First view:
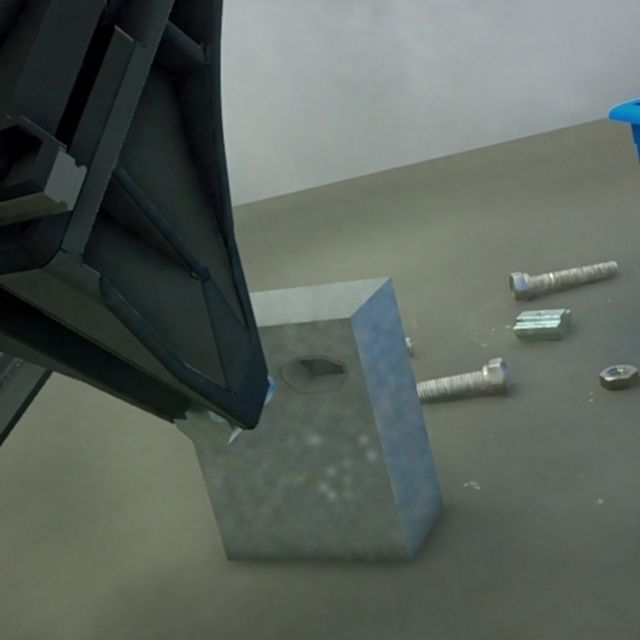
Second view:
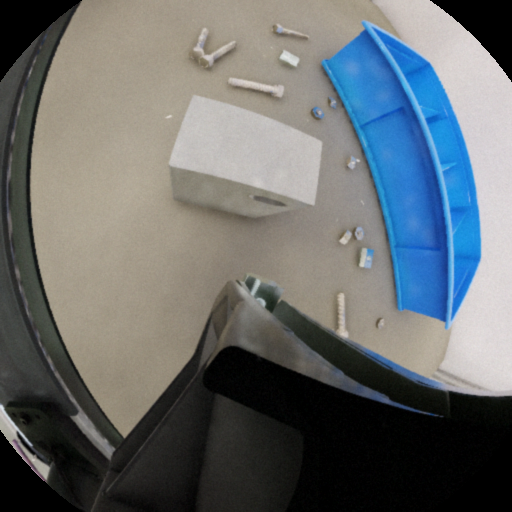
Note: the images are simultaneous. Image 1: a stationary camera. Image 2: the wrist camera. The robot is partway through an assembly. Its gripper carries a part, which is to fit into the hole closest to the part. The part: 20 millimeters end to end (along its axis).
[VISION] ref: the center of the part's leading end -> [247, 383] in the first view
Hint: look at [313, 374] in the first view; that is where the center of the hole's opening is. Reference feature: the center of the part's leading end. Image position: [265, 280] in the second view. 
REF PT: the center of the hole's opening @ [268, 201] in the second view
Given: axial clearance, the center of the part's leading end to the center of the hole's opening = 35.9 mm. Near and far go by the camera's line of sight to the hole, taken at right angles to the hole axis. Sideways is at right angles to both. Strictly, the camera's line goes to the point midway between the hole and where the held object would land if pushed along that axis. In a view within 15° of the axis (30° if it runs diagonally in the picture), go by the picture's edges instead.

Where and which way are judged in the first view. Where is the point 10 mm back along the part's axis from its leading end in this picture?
[225, 405]
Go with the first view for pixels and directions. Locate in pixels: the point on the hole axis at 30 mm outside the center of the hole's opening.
[269, 419]
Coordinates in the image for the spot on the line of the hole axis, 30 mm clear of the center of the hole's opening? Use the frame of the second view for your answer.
[256, 262]
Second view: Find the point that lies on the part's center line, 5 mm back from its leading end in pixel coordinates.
[259, 290]
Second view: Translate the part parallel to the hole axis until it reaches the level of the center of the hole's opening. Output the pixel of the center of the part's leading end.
[280, 196]
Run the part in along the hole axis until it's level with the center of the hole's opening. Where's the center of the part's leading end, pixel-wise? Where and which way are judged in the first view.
[302, 331]
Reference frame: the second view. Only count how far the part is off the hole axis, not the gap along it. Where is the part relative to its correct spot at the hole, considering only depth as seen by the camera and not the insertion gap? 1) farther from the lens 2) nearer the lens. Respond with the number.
2
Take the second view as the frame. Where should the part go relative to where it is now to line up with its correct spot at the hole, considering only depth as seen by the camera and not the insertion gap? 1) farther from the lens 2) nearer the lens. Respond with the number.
1
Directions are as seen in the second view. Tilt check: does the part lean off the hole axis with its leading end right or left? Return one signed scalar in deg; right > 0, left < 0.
15
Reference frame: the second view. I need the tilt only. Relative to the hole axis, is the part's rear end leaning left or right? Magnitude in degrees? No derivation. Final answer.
15 degrees left
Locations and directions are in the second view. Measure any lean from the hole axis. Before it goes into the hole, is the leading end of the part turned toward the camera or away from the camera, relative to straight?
toward
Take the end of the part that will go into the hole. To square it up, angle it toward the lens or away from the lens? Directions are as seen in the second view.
Away from the lens
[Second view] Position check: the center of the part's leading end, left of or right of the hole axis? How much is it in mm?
5.2 mm right
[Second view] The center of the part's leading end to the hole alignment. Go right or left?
left
